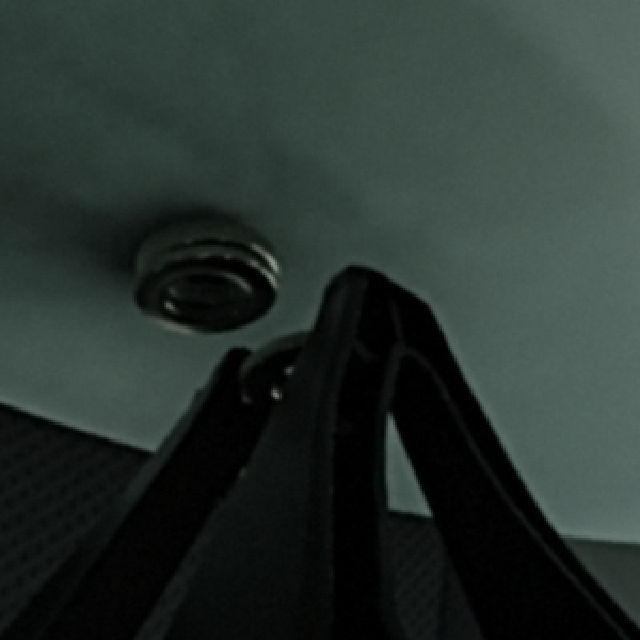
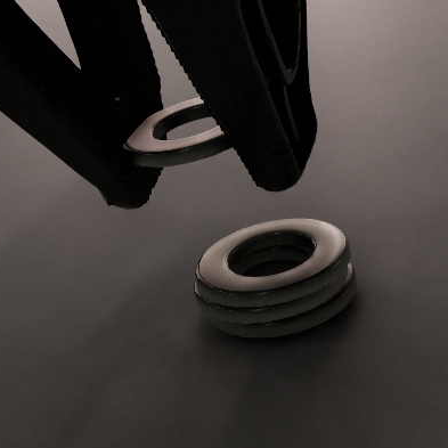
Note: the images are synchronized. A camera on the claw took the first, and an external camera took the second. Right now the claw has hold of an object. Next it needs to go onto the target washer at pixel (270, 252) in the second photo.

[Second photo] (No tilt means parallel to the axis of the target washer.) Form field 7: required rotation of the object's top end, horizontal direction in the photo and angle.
Right, 3.2°

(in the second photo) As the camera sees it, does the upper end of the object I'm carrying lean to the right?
No

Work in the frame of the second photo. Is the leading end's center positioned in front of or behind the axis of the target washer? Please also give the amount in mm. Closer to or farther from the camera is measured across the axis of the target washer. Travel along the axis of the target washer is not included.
behind, 12.1 mm
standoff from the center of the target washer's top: 13.2 mm
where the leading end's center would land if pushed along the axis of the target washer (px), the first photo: [304, 286]
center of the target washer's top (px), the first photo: [206, 298]
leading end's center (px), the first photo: [315, 370]
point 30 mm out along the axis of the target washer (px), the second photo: [216, 23]
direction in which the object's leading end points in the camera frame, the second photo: [0.28, 0.90, 0.34]
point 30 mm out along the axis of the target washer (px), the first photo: [216, 504]
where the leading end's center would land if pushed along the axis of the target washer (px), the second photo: [219, 223]
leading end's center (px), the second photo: [196, 134]

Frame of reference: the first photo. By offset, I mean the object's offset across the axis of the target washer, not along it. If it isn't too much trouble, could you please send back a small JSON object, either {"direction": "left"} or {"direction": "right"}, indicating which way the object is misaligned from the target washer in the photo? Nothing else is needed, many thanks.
{"direction": "right"}

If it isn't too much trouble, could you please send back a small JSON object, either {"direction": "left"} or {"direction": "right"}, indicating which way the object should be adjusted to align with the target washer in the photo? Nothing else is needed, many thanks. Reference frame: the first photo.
{"direction": "left"}

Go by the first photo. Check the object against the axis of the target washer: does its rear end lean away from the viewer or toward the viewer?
toward

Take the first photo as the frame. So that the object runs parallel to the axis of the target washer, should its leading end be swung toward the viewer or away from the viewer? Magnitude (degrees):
toward, 3.0 degrees

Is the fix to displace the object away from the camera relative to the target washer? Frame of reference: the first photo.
Yes

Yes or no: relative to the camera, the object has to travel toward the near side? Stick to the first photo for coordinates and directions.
No
